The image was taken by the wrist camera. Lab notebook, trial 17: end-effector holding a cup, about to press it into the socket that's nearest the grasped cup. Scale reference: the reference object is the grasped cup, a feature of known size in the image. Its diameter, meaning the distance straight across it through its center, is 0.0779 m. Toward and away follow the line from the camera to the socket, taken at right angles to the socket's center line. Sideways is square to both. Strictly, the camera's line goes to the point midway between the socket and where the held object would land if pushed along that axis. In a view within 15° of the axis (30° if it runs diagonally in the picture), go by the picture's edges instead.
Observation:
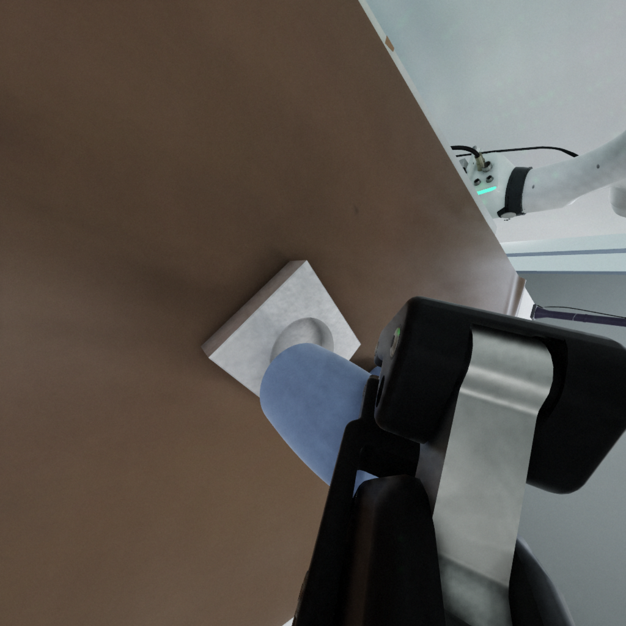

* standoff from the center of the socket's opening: 30.2 mm
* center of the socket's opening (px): [305, 355]
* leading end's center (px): [301, 385]
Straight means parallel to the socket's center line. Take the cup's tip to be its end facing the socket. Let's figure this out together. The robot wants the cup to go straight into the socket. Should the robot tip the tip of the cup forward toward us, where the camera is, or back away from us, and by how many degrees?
Forward toward us, 7 degrees.
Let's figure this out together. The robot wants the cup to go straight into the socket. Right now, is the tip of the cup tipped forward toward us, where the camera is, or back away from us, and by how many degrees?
Back away from us, 7 degrees.
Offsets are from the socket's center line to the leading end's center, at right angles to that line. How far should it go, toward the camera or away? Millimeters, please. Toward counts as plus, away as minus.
-9.8 mm
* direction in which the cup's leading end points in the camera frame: [-0.51, -0.09, 0.86]
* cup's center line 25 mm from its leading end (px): [316, 396]
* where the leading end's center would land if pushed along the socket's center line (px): [285, 373]
